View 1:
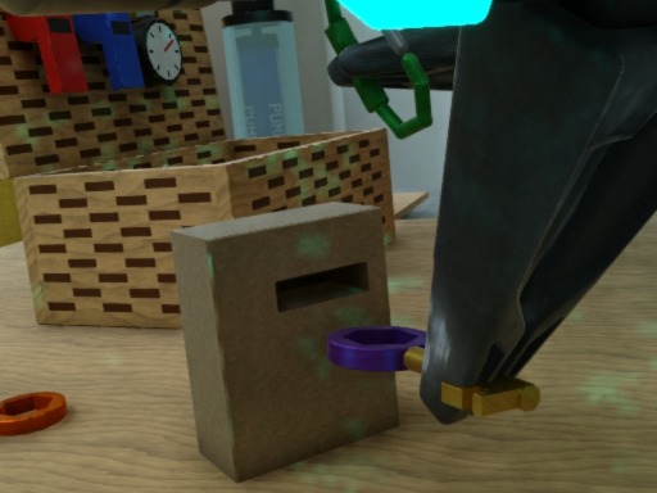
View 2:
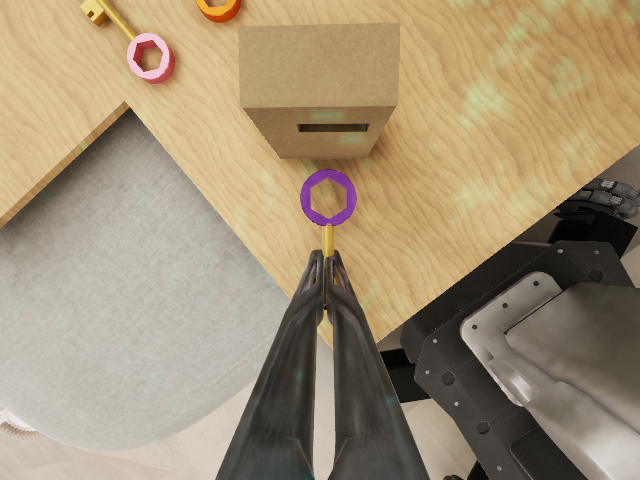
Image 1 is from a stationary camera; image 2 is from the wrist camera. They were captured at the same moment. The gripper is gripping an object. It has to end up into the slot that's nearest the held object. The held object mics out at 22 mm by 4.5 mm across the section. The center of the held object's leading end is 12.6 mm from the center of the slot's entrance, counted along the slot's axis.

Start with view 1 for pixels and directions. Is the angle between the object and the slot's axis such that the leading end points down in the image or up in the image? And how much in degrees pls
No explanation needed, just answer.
down, 1 deg
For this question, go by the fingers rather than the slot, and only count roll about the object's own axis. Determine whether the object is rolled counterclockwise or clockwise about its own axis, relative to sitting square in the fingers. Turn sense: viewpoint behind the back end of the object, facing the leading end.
clockwise
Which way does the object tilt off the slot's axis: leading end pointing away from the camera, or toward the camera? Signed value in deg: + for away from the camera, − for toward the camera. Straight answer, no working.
0
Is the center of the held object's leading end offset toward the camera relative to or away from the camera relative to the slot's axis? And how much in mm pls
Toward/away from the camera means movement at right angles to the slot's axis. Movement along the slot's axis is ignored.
away, 3 mm
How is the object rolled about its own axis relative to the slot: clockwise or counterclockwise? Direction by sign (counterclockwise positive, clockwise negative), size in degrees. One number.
-7
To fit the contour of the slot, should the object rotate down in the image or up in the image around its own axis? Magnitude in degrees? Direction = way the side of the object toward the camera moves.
down, 7 deg
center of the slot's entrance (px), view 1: (323, 286)
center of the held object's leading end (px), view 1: (351, 337)
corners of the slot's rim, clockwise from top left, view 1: (274, 281), (366, 261), (369, 290), (278, 313)
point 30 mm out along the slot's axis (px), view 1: (401, 309)
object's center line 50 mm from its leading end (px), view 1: (516, 394)
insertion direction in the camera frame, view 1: [-0.52, -0.11, 0.85]
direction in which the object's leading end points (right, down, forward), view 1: [-0.53, -0.09, 0.85]
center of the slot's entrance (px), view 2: (332, 128)
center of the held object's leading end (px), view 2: (328, 170)
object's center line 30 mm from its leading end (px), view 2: (328, 246)
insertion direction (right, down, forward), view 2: [0.01, -1.00, -0.07]
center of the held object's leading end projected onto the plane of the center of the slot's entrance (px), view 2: (328, 137)
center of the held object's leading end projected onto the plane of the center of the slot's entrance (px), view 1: (321, 326)
